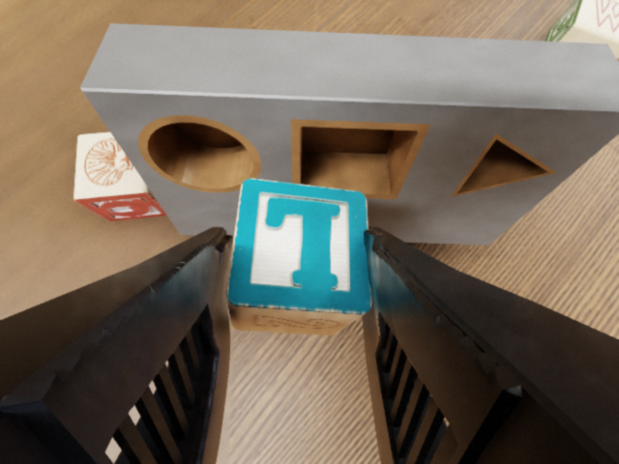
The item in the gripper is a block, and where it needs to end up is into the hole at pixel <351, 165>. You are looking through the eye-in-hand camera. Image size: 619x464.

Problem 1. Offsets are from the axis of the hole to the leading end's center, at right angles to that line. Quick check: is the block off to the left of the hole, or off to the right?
It's off to the left.
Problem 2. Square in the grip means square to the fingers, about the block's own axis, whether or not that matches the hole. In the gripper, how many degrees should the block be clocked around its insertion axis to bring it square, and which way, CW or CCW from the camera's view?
8.7° CCW
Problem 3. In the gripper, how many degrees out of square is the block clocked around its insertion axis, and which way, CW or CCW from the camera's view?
8.7° CW
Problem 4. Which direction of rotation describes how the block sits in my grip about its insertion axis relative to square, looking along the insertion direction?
Clockwise
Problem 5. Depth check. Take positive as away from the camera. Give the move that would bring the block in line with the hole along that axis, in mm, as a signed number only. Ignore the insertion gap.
+3.4
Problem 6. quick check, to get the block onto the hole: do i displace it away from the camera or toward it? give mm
away from the camera, 3.4 mm
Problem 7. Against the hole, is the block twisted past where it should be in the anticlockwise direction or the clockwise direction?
clockwise
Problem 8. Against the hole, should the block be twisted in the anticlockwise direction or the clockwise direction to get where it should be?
anticlockwise
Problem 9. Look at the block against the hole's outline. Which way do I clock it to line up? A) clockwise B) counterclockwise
B
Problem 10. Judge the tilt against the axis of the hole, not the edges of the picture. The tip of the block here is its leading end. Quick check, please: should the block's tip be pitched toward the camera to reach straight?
No
